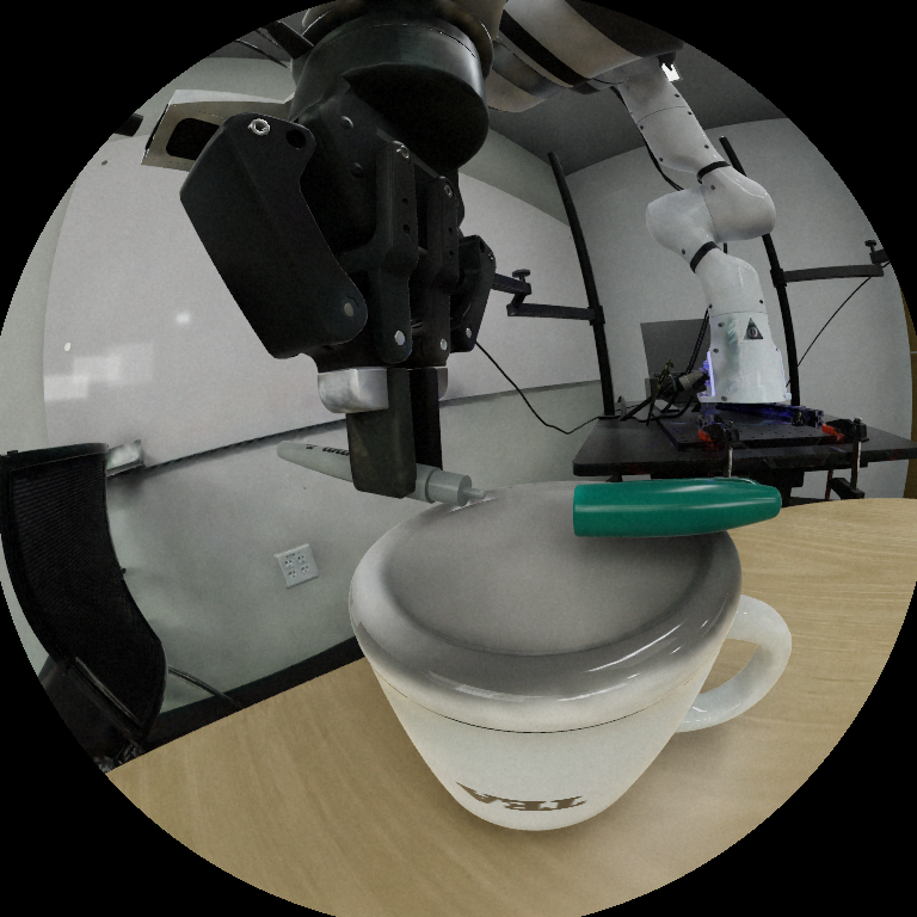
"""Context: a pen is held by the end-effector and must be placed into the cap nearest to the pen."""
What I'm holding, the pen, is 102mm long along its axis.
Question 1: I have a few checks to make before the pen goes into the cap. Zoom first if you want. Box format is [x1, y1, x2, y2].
[420, 400, 650, 630]
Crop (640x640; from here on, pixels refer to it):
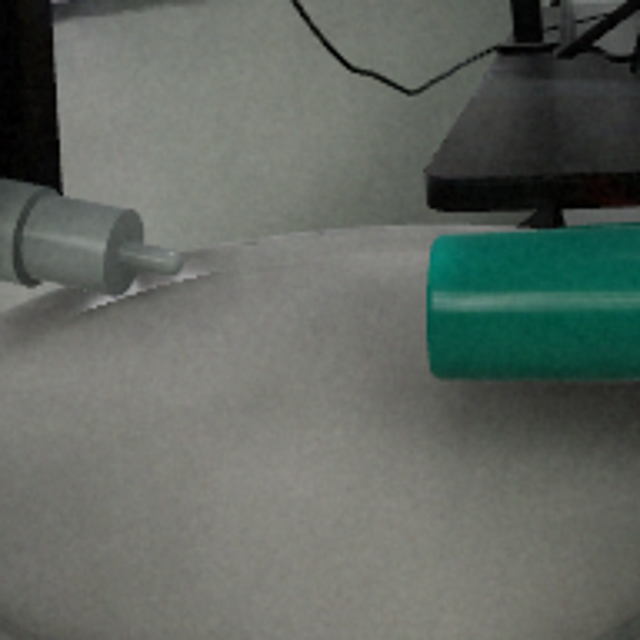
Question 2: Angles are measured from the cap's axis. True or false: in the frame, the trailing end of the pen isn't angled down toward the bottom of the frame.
True
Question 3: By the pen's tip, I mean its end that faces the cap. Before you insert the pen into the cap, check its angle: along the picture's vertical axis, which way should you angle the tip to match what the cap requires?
Up
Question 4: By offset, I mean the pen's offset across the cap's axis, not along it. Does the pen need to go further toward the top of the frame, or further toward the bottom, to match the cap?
Further toward the bottom
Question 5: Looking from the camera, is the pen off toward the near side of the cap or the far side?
Far side
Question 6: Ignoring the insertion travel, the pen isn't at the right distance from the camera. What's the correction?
Bring it closer to the camera.
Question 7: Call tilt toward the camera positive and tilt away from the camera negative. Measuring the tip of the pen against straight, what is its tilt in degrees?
-3°
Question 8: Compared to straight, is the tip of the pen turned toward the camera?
No
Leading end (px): (182, 265)
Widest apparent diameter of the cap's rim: 126 px
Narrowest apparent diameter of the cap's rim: 17 px
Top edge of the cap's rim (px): (436, 243)
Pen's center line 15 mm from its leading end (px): (55, 238)
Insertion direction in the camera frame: [0.88, -0.05, -0.47]
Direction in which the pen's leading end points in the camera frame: [0.88, 0.15, -0.44]
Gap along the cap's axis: 26.6 mm
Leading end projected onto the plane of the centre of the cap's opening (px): (446, 262)
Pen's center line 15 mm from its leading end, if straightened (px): (56, 264)
